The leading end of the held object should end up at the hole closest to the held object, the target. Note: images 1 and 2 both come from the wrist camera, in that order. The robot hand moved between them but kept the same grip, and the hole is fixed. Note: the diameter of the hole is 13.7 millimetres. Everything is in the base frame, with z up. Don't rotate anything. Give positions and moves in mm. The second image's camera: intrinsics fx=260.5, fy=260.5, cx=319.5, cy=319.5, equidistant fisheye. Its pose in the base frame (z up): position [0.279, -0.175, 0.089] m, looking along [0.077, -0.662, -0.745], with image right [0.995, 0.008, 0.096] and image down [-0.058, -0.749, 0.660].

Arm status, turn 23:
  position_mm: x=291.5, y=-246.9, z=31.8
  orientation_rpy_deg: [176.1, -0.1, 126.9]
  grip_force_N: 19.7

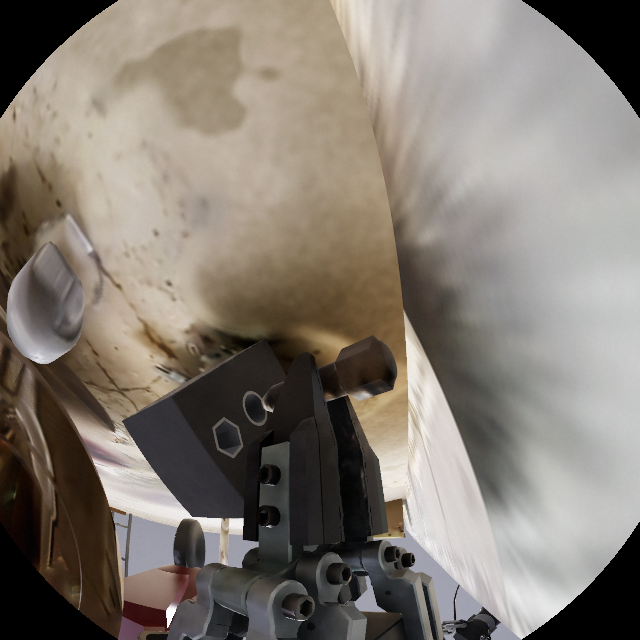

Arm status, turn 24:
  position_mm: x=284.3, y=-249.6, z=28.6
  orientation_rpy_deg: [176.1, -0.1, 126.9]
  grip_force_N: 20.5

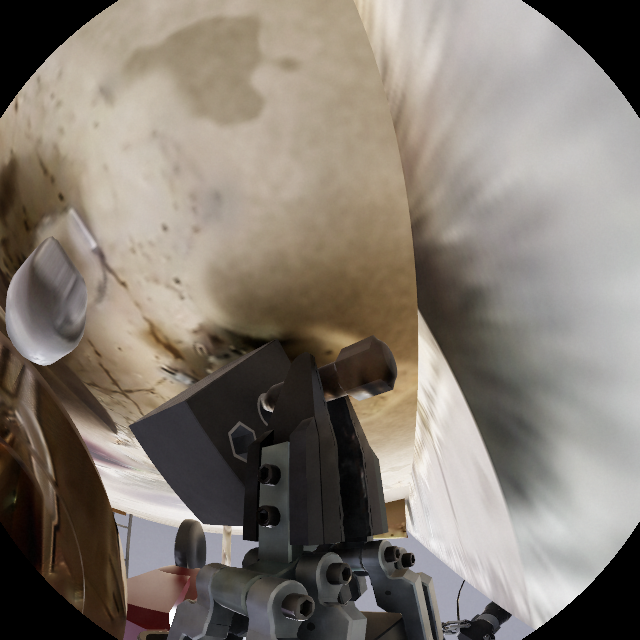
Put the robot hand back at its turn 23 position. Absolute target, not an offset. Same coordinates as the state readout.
x=291.5, y=-246.9, z=31.8
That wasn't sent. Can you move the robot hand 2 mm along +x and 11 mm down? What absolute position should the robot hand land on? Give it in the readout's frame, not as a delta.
x=286.3, y=-249.6, z=17.6
